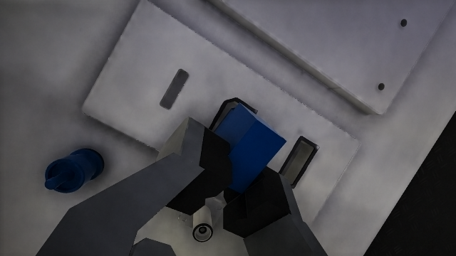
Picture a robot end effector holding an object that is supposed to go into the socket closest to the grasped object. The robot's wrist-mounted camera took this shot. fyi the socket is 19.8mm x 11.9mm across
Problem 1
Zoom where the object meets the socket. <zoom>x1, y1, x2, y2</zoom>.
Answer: <zoom>160, 60, 280, 180</zoom>
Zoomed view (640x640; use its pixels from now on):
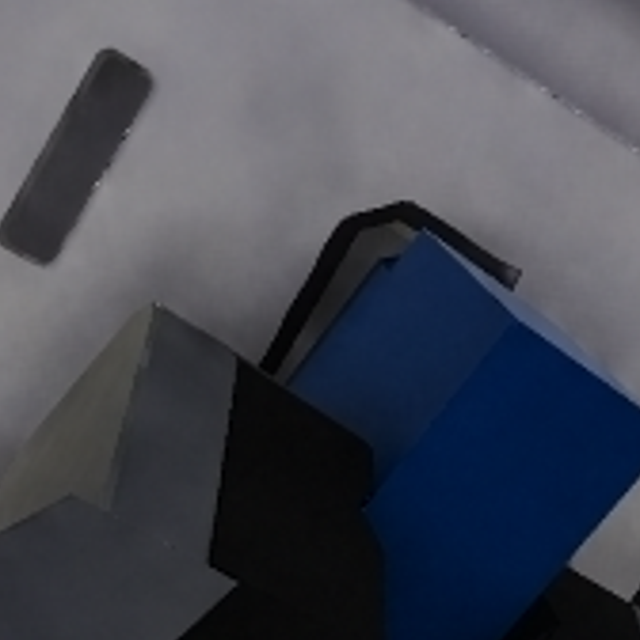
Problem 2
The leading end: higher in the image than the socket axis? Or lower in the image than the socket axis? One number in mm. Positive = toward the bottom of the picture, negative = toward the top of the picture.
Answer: -0.2
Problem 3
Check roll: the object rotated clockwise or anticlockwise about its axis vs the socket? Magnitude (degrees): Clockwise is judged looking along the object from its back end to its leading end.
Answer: Clockwise, 4.3°
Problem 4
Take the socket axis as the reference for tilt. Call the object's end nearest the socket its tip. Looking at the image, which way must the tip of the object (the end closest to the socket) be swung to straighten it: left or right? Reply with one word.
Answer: right
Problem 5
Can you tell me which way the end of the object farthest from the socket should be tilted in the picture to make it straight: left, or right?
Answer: Left
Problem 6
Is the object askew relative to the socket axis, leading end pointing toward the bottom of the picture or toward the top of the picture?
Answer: Up
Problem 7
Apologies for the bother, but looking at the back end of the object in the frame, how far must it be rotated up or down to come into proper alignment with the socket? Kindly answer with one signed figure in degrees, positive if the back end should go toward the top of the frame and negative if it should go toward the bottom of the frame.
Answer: +14.0°
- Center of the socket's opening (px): (375, 347)
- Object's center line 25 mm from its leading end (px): (464, 515)
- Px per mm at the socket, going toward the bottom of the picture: 12.2
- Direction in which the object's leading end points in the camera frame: [-0.20, -0.37, 0.91]
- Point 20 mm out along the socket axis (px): (429, 386)
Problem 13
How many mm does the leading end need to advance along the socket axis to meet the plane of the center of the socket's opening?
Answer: Can't tell exactly when looking along the axis: probably 0 to 7 mm. A side view would settle it.
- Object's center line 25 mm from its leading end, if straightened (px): (445, 410)
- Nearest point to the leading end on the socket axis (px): (385, 354)
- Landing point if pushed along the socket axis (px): (359, 344)
